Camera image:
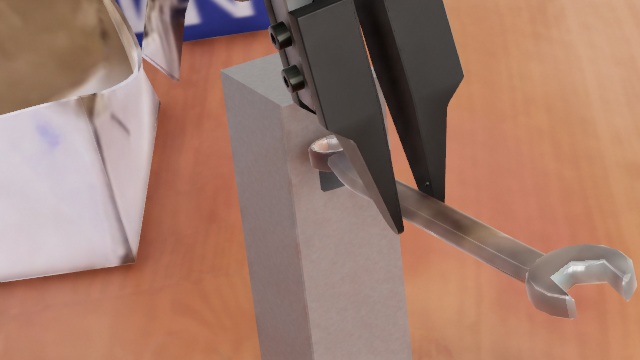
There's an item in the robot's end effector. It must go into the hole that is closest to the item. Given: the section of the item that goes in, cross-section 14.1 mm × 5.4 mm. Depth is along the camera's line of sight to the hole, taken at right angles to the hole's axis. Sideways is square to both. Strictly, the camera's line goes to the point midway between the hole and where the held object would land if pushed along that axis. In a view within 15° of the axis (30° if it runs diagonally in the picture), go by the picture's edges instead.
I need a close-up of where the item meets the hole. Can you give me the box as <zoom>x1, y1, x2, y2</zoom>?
<zoom>200, 20, 400, 220</zoom>
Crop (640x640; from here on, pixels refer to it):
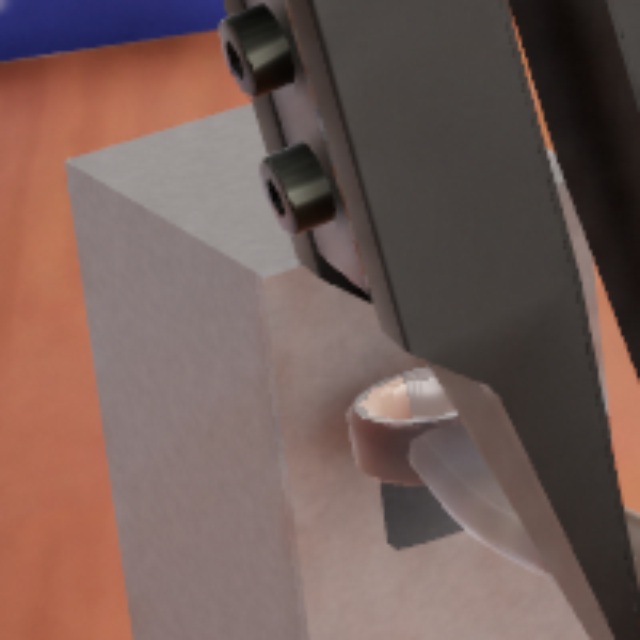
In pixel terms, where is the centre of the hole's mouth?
(472, 482)
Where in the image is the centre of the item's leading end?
(406, 401)
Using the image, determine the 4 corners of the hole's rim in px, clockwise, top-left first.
(378, 469), (556, 409), (565, 495), (388, 556)
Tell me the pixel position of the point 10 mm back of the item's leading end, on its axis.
(456, 428)
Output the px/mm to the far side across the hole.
10.3
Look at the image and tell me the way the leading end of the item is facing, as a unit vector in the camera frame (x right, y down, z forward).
[-0.37, -0.22, 0.90]
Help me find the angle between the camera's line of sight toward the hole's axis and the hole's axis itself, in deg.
36 deg
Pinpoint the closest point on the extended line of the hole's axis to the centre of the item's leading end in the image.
(486, 490)
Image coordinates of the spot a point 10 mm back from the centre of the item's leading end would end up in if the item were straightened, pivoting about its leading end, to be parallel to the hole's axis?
(472, 440)
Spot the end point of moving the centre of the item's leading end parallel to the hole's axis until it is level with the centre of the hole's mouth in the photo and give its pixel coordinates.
(393, 393)
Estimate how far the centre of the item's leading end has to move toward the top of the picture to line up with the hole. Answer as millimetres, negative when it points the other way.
-2.8
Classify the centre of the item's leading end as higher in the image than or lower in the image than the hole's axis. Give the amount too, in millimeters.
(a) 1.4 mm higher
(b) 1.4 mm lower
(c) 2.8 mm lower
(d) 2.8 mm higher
d
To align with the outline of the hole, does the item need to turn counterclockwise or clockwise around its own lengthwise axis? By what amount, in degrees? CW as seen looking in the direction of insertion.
clockwise, 1 deg
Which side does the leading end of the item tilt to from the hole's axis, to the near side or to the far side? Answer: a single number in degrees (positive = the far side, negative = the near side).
10
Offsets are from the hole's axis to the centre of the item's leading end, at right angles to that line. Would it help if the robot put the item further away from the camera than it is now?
Yes
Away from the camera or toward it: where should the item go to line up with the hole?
Away from it
